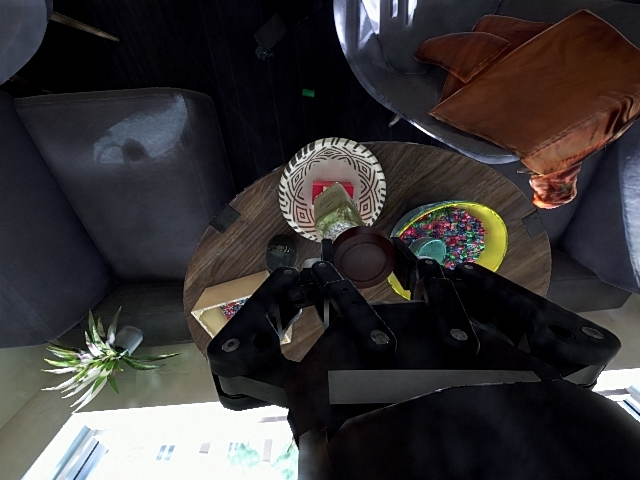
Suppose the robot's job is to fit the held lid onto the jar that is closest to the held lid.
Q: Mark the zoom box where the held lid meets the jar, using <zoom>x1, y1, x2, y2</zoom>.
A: <zoom>270, 150, 430, 310</zoom>
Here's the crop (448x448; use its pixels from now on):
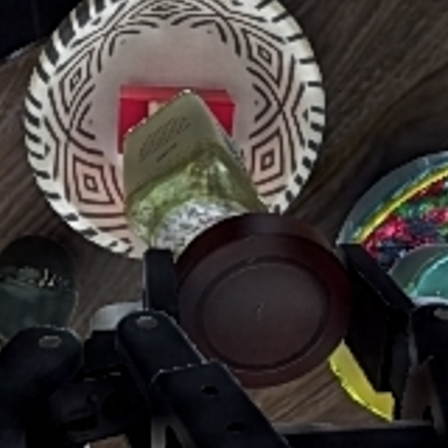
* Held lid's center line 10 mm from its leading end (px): (260, 312)
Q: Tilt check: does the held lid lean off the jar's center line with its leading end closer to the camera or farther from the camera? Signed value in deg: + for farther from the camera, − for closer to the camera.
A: 0
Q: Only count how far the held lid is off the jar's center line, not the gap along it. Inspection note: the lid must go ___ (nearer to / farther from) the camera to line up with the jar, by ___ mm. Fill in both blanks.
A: Farther from, 10.4 mm
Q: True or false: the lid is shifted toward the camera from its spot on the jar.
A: True
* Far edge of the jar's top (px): (221, 296)
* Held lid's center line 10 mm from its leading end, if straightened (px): (260, 312)
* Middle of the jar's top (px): (206, 250)
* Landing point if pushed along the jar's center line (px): (226, 215)
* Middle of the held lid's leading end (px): (253, 290)
